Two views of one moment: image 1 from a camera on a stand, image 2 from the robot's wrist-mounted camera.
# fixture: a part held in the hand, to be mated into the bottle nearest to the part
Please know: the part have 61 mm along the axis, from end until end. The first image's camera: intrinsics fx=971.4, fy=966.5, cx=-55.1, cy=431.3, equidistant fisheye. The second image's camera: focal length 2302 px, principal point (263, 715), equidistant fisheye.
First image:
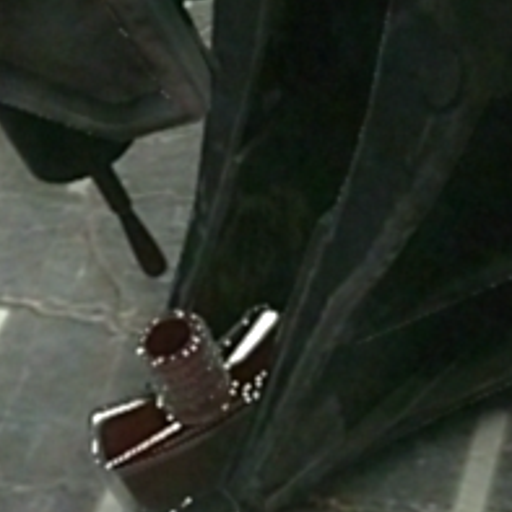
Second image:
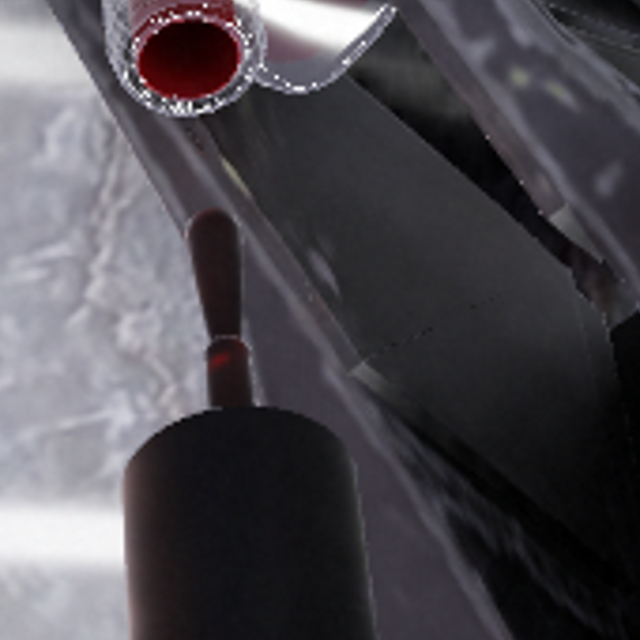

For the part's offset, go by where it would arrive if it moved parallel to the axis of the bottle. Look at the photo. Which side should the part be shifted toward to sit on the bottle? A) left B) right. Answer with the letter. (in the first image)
A
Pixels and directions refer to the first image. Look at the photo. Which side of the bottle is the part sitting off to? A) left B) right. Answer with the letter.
B
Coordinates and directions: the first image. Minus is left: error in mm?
3.2 mm
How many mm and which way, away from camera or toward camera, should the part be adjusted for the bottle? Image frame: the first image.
1.3 mm away from the camera.
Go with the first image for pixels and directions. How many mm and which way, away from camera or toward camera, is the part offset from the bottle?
1.3 mm toward the camera.
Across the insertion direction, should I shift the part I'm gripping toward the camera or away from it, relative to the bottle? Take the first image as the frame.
I should shift it away from the camera.
